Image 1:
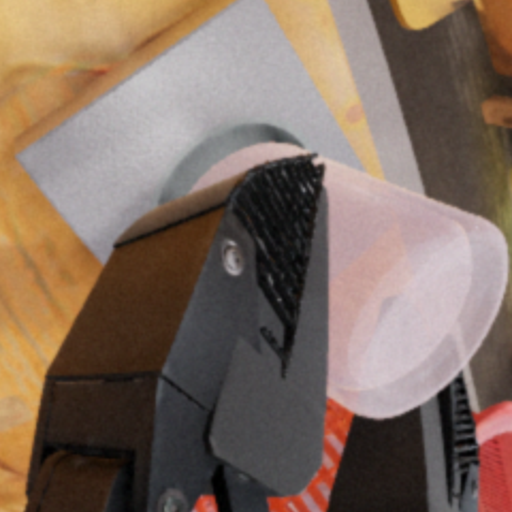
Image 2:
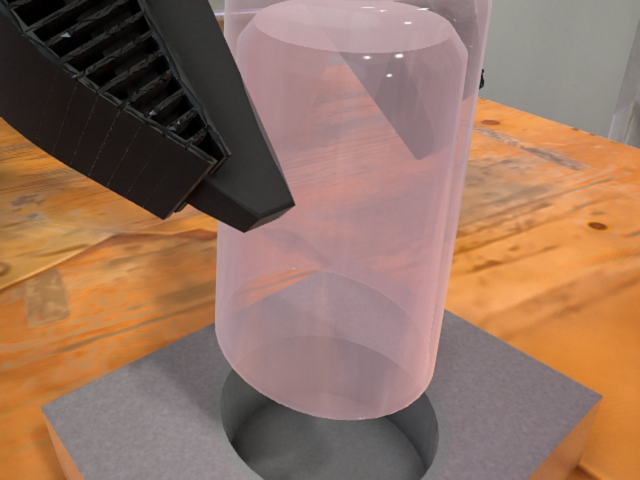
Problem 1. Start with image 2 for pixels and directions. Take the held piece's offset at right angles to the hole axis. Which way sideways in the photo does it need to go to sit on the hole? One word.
right
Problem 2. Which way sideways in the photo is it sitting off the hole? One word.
left
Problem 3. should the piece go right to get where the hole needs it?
yes
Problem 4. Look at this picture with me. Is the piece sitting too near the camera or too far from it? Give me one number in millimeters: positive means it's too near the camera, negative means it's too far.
-4.1 mm
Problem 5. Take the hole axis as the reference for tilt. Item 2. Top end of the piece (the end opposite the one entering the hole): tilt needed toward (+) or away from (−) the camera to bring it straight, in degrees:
-3°
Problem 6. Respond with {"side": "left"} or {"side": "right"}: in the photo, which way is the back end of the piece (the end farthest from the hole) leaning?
{"side": "right"}
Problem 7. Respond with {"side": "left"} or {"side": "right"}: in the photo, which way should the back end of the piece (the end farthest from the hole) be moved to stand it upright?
{"side": "left"}
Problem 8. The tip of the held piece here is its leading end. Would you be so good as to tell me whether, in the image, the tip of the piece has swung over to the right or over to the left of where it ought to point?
It has swung 3° over to the left.
